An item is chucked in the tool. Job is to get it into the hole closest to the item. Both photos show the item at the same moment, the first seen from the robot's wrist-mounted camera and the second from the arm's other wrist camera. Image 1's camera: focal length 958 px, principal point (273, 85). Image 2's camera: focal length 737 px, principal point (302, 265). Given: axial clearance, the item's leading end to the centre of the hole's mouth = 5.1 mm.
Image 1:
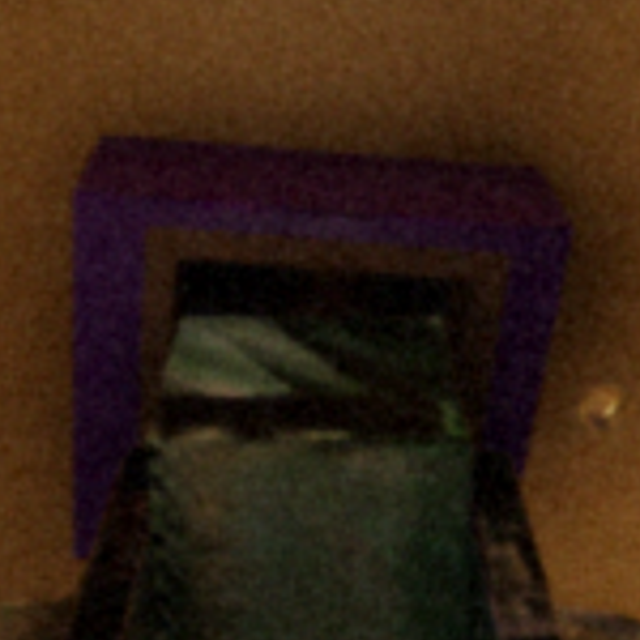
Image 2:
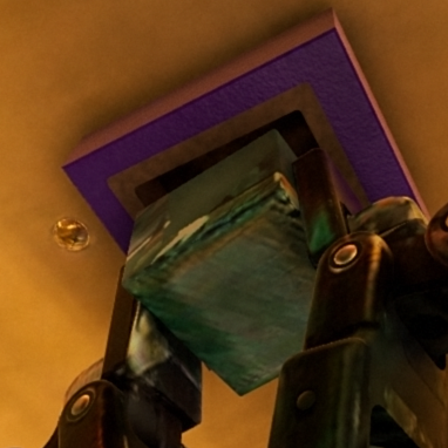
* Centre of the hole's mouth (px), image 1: (314, 402)
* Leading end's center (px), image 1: (315, 439)
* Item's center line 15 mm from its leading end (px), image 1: (314, 507)
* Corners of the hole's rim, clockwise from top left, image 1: (175, 257), (481, 280), (437, 531), (164, 511)
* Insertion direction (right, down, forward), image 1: [0.02, -0.35, 0.94]
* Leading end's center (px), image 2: (254, 231)
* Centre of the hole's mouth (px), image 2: (261, 229)
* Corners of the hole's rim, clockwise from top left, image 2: (132, 188), (298, 107), (383, 268), (230, 332)
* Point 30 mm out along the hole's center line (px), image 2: (254, 298)
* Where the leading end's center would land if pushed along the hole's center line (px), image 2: (255, 221)
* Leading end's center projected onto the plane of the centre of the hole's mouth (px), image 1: (314, 416)
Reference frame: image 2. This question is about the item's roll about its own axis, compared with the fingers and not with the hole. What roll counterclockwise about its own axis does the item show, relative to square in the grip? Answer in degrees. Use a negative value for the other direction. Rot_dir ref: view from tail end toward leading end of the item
1
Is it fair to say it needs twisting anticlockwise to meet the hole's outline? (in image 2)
No
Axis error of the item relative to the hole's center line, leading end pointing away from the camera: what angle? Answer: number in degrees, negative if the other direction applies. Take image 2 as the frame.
-5
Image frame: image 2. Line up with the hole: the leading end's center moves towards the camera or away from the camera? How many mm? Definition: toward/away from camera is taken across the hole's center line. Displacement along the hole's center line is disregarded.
2.0 mm away
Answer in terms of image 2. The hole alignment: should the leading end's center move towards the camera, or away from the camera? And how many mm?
2.0 mm away
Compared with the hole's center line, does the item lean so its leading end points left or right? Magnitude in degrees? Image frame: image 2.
5 degrees left
